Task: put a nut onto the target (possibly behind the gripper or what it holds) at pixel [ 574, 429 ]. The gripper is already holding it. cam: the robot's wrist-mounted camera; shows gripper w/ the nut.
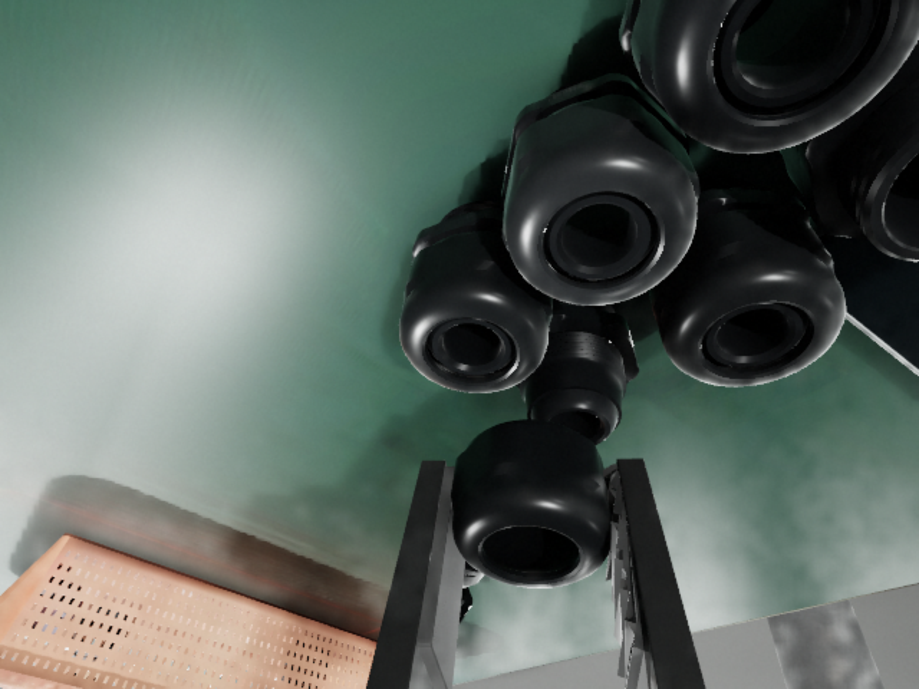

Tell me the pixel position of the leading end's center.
(531, 467)

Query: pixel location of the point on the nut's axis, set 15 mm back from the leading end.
(530, 514)

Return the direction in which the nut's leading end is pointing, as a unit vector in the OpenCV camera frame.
[0.12, -0.60, 0.79]

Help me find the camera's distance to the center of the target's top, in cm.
15.6 cm

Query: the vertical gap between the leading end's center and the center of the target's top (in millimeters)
13.1

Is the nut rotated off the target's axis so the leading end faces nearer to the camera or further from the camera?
further

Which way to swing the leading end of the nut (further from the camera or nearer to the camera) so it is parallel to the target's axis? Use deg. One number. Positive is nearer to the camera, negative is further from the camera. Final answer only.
7
